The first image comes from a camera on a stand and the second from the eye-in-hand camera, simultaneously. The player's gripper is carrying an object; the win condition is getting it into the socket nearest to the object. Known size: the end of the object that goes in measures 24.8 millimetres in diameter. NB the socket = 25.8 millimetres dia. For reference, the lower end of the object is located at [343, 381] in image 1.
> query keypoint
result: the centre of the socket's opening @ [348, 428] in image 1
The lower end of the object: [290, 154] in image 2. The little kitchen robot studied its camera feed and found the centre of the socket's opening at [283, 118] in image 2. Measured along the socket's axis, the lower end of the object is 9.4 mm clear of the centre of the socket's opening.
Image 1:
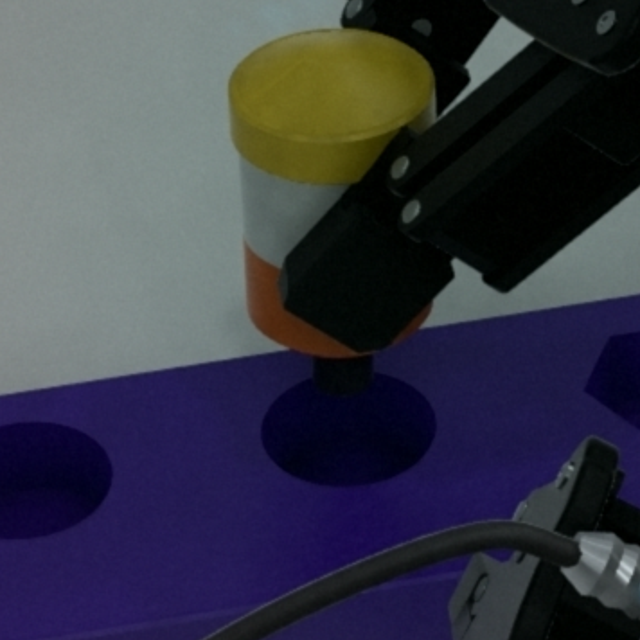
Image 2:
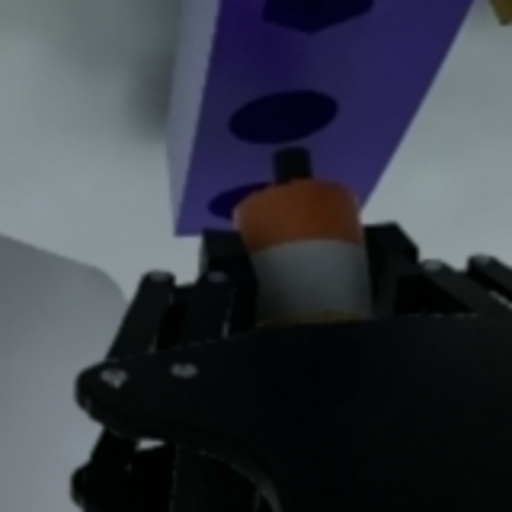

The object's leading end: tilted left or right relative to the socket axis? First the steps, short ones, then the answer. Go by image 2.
Leading end at [290, 154]
30 mm back along its center line: [302, 273]
If it were straight, that would be at [311, 274]
The difference has a component of 8.5 px left
At about 4.84 px/mm, that's 8.5 / 4.84 = 1.8 mm
Its rear end leans asin(1.8 / 30) = 3° that way, so its leading end points right
Answer: Right

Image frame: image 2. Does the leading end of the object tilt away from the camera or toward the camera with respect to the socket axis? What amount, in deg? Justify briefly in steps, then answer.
If it were straight, the object would be seen about 64° from end-on
It's seen about 62° from end-on
Its rear end leans 64 - 62 = 2° toward the camera, so its leading end points away from the camera
Answer: Away, 2°
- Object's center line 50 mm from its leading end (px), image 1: [331, 93]
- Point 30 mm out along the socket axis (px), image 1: [336, 270]
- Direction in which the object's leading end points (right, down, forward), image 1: [0.04, 0.82, 0.57]
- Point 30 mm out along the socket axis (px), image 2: [303, 235]
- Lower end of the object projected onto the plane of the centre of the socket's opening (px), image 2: [284, 119]
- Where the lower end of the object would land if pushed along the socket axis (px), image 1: [346, 429]

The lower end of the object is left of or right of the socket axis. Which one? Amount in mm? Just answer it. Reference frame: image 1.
Left, 0.3 mm
